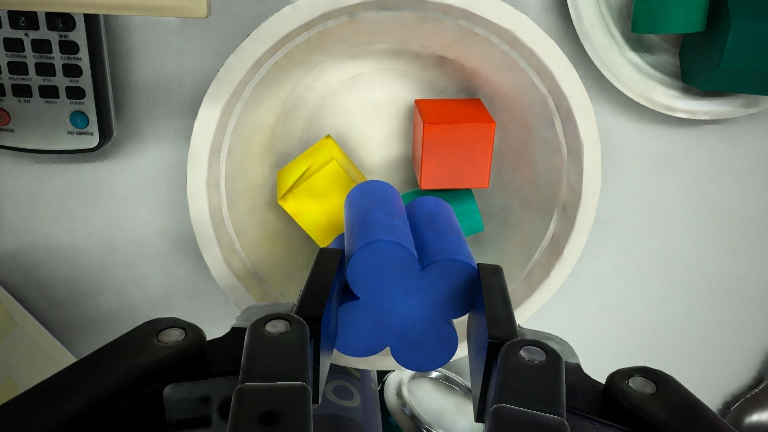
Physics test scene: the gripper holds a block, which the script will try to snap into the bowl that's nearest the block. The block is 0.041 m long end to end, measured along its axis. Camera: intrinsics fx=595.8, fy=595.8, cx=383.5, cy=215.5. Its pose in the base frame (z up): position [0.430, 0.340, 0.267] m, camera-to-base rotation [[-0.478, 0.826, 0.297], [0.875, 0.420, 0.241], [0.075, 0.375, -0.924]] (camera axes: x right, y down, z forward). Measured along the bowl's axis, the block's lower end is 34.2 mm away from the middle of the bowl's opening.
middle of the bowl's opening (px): [398, 197]
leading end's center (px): [390, 238]
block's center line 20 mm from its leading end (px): [396, 269]
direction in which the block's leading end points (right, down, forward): [-0.07, -0.42, 0.91]
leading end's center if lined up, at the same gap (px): [408, 235]
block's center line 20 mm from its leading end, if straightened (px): [396, 267]
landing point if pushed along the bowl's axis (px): [383, 200]
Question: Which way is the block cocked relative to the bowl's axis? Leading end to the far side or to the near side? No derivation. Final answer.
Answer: near side
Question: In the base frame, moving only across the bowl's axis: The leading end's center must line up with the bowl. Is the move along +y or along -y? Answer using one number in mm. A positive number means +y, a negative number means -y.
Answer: 4.4
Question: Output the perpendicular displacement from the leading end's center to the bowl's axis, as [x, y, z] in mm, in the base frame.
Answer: [-3.5, 4.4, 0.0]
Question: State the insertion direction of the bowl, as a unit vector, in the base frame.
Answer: [0.00, 0.00, -1.00]
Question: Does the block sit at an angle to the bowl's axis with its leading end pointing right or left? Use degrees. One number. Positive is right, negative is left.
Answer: 1
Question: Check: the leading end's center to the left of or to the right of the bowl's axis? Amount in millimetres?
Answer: left, 5.7 mm
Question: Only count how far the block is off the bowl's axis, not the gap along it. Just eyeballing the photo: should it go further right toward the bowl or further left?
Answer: It should go further right.
